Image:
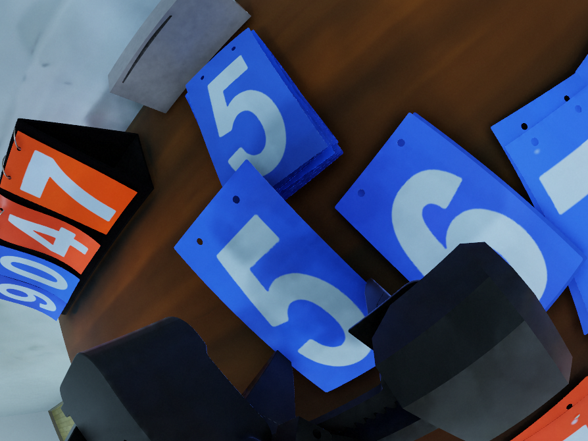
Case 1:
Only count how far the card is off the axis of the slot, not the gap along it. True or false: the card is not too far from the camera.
False
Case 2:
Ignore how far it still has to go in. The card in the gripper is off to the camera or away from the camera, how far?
Away from the camera, 9.1 mm.
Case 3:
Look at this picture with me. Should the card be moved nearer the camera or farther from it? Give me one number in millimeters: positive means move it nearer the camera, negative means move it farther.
+9.1 mm
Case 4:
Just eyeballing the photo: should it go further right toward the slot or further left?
It should go further left.
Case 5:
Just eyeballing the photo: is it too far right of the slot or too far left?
It's too far right.
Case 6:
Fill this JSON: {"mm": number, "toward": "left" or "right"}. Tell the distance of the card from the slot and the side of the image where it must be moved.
{"mm": 2.4, "toward": "left"}
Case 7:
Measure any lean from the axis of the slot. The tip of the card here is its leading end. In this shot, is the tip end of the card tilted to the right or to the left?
It's tilted to the left.
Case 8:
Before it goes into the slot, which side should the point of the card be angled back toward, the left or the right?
It should be angled back toward the right.
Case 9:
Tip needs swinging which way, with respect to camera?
Away from the camera.
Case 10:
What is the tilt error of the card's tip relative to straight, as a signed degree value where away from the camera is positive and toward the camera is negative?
-13°
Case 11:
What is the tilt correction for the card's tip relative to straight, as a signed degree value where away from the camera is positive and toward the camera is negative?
+13°
